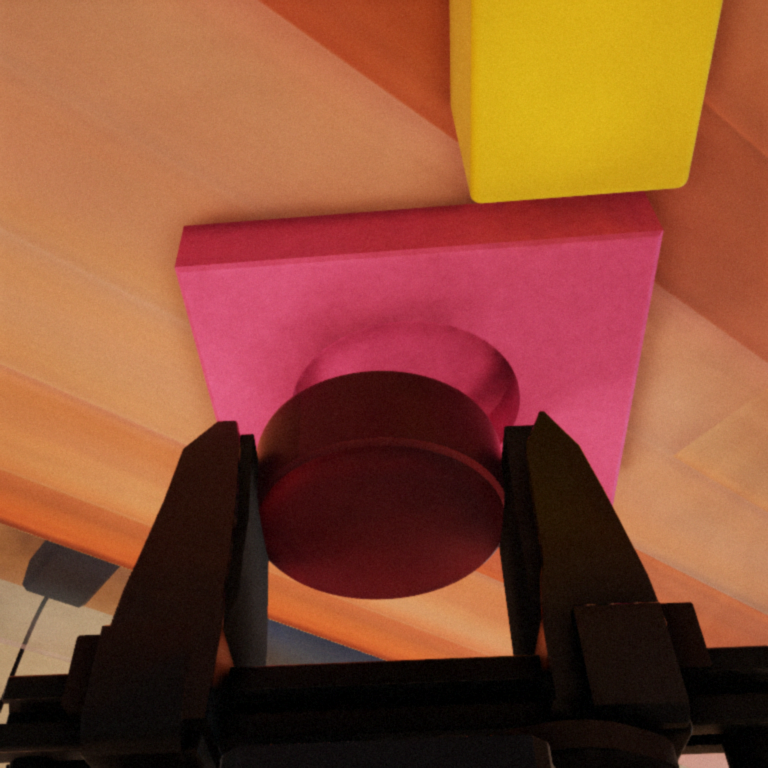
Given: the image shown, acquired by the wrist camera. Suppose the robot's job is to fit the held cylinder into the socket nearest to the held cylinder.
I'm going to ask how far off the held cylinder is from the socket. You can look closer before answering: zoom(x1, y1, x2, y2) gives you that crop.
zoom(210, 150, 680, 620)
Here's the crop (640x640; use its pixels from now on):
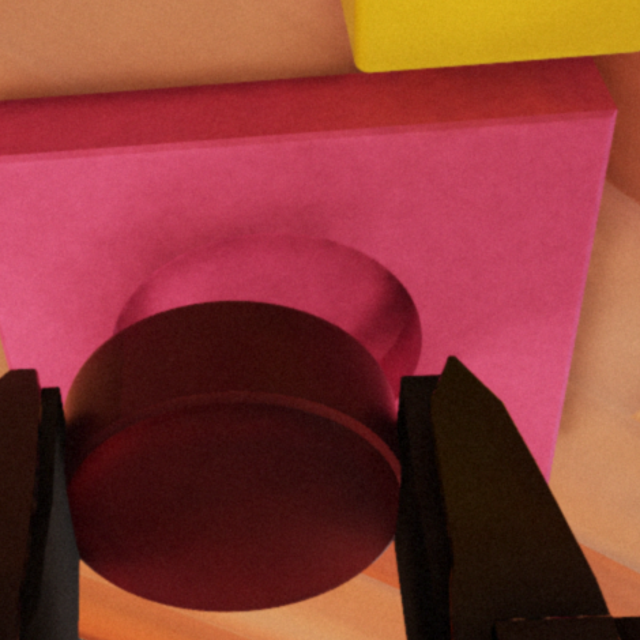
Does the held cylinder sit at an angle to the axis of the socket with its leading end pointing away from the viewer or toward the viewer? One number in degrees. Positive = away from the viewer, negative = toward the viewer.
-0.2
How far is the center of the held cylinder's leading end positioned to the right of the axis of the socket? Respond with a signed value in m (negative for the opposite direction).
-0.0056
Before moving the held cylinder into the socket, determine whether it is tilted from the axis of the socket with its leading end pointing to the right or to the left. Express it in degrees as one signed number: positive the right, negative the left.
0.7
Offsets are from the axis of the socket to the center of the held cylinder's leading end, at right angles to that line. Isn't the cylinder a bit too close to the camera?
Yes
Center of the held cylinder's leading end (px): [229, 414]
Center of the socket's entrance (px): [266, 354]
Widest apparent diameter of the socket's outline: 311 px
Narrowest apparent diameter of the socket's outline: 221 px
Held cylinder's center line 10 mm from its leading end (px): [231, 475]
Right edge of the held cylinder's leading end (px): [392, 404]
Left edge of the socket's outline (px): [112, 365]
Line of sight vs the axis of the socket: 44.7°
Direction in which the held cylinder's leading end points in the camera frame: [-0.03, -0.68, 0.73]
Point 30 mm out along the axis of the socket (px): [281, 524]
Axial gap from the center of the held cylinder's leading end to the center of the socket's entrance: 0.0163 m
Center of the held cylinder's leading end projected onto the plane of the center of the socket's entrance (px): [225, 327]
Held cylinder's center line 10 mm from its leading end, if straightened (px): [232, 475]
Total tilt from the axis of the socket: 0.8°
